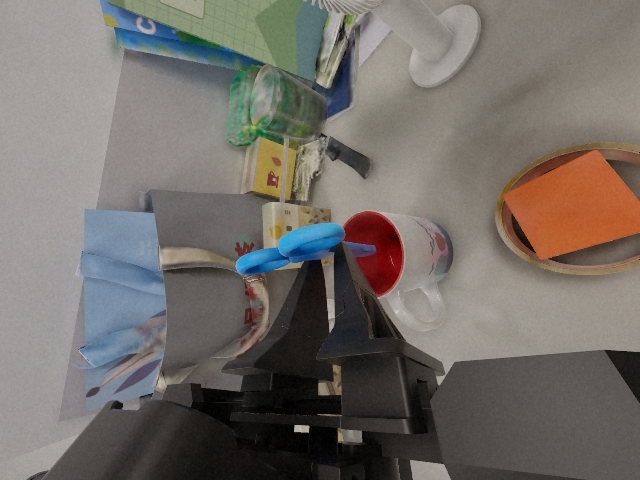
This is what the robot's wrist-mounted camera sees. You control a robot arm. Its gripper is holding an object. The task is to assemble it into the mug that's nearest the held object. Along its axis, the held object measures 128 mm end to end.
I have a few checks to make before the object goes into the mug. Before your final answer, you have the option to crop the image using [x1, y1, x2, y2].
[280, 140, 470, 330]
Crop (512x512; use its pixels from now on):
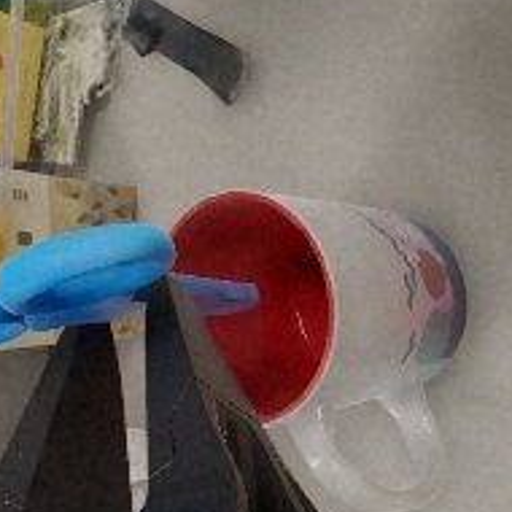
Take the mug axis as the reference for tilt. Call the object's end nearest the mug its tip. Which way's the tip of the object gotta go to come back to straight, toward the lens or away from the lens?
Toward
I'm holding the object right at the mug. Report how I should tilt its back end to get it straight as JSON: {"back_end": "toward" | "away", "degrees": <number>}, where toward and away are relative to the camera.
{"back_end": "away", "degrees": 17}
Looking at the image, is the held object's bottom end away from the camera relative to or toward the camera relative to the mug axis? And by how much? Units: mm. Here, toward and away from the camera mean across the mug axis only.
Toward, 8.7 mm
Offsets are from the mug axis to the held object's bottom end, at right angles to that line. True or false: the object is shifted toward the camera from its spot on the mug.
True
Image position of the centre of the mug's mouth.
(228, 308)
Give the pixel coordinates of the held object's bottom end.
(246, 299)
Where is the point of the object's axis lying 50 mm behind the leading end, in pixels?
(174, 298)
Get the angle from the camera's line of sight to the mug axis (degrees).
41 degrees
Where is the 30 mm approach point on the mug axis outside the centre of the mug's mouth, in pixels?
(165, 311)
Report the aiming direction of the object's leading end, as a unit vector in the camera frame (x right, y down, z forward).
[0.57, 0.05, 0.82]
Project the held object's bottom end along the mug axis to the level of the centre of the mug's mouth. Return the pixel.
(248, 299)
